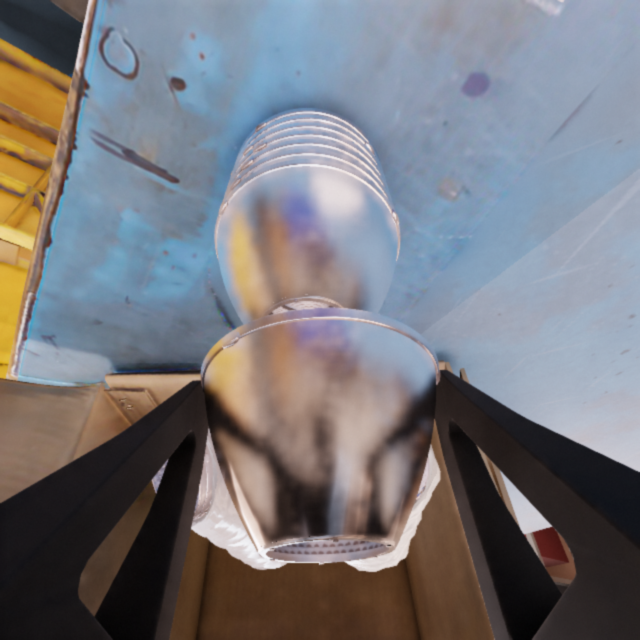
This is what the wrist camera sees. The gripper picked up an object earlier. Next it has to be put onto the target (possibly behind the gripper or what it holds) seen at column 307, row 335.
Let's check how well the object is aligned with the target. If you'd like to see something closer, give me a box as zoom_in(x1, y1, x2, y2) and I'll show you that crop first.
zoom_in(230, 270, 600, 640)
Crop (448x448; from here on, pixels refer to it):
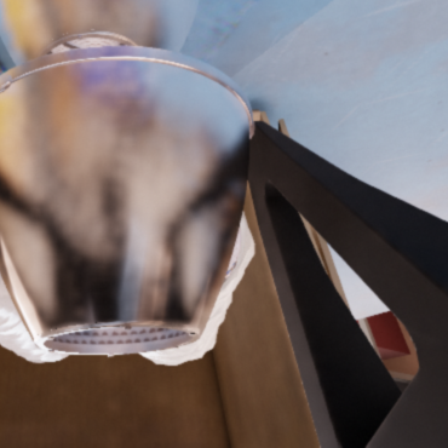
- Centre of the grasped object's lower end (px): [109, 138]
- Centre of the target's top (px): [93, 78]
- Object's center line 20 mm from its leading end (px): [112, 215]
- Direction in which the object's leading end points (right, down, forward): [-0.04, -0.76, 0.64]
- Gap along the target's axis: 10.7 mm
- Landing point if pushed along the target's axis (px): [108, 105]
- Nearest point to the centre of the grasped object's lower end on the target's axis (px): [93, 112]
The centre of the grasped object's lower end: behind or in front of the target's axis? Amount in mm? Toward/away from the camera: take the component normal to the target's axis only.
Behind, 10.7 mm
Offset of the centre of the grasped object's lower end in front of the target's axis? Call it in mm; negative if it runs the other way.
-10.7
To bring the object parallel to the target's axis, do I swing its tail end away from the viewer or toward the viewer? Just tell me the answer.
Toward
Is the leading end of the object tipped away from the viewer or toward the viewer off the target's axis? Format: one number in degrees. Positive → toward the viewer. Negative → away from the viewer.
4
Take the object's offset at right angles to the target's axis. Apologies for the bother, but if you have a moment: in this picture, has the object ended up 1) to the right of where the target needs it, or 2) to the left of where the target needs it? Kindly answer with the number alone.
1
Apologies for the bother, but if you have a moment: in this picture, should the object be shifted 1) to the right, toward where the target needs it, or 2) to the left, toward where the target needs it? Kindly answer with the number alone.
2
